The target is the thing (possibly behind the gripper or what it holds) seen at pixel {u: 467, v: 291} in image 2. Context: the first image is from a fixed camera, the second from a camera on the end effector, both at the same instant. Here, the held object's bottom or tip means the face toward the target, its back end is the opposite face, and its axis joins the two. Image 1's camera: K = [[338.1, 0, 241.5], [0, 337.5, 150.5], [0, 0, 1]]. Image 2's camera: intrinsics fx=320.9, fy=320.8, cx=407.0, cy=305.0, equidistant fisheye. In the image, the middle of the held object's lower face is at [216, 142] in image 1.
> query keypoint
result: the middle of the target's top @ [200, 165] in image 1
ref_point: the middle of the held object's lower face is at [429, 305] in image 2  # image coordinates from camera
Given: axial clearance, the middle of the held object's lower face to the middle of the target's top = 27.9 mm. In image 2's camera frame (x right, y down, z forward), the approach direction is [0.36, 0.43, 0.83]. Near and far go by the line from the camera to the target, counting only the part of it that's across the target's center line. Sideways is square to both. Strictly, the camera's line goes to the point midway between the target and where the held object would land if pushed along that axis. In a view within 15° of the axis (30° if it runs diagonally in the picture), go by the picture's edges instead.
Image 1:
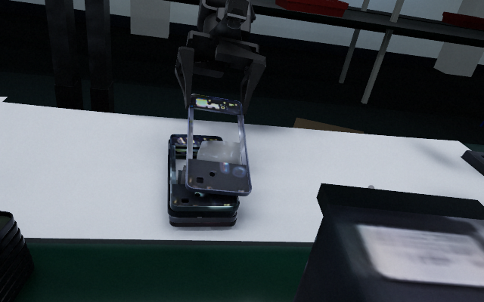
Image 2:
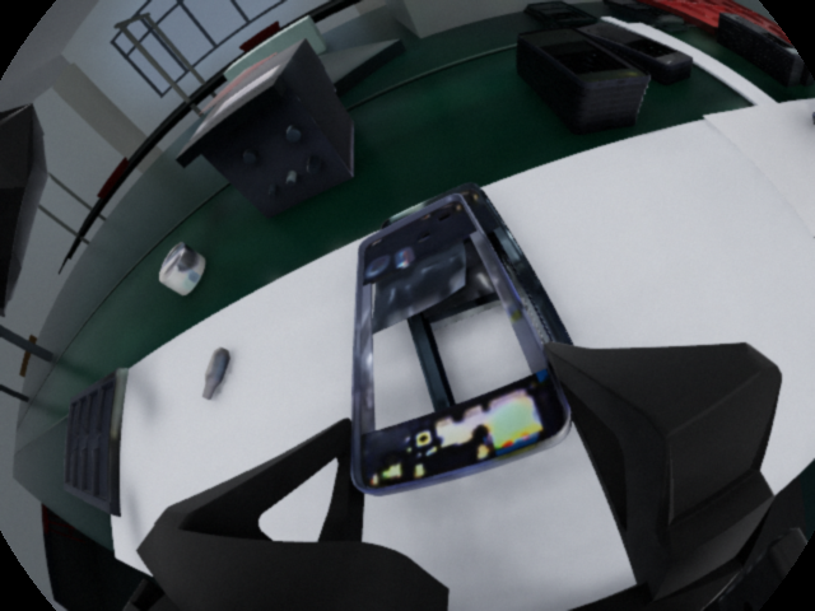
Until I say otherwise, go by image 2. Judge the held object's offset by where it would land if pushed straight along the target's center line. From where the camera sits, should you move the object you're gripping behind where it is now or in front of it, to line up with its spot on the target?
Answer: Behind
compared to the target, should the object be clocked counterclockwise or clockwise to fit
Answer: counterclockwise
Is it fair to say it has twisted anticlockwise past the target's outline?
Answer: No
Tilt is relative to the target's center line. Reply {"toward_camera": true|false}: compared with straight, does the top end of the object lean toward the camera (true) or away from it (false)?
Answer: {"toward_camera": false}
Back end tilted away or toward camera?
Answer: away
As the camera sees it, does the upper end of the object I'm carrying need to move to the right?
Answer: Yes
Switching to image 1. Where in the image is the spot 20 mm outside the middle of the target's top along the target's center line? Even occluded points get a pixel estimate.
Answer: [202, 152]
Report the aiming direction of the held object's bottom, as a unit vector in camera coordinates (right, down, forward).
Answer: [-0.26, 0.66, 0.71]
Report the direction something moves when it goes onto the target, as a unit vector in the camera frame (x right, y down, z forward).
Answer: [-0.15, 0.86, 0.49]
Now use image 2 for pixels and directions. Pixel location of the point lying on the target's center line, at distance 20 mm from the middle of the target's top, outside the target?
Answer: [460, 273]
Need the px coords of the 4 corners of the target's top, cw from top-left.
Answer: [377, 224], [474, 179], [598, 399], [448, 460]
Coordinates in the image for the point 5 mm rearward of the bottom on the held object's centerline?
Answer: [424, 298]
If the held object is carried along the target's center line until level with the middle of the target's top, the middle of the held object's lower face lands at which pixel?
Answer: [444, 326]
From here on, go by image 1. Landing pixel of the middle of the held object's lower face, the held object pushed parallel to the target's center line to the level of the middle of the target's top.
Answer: [214, 160]
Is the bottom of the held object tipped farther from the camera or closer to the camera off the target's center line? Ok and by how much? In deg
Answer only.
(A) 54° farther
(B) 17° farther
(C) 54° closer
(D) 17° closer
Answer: B
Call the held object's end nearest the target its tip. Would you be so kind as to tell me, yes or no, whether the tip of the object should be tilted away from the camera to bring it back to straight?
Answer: No
